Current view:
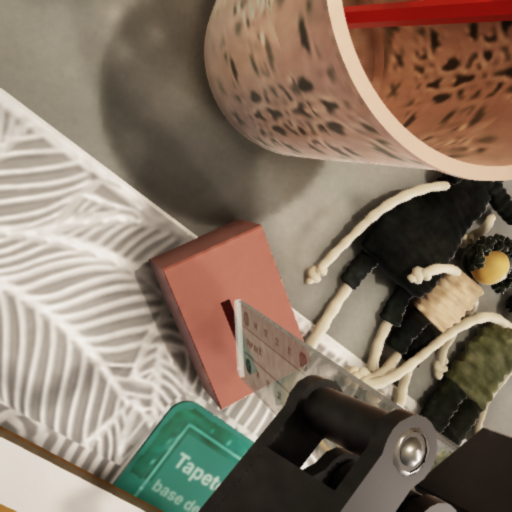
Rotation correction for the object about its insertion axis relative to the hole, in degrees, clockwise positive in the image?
-18.5

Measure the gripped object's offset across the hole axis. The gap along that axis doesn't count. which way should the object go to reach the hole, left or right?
right

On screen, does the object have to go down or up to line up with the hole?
Down

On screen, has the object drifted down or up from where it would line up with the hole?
Up
